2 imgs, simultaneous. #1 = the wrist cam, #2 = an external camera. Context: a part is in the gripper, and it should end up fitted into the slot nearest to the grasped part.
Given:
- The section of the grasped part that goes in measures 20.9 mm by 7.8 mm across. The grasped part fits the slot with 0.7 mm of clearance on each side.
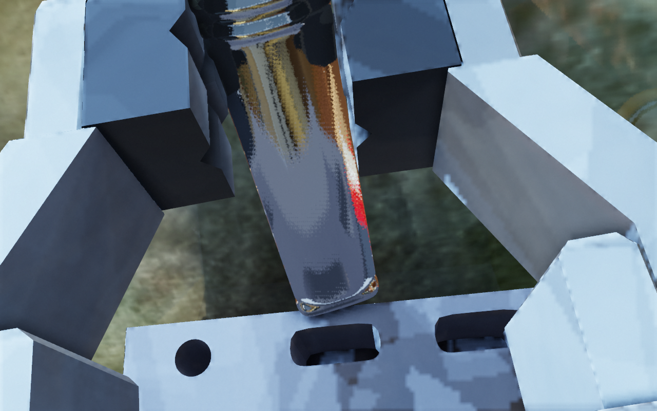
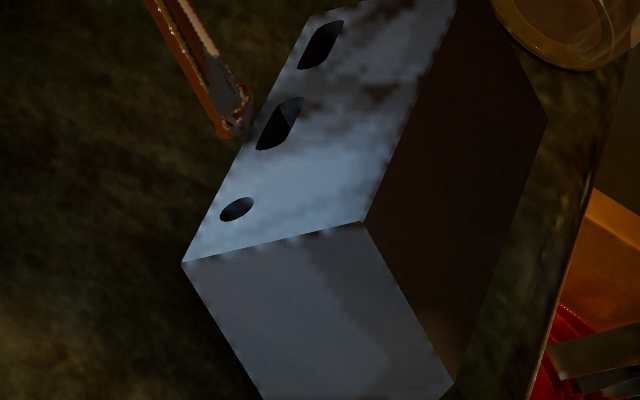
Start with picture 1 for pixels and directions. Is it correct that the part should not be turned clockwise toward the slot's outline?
No
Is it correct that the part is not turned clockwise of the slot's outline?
Yes
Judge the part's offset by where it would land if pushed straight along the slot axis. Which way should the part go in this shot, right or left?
It should go left.
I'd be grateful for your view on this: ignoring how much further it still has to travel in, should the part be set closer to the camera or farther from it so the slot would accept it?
closer
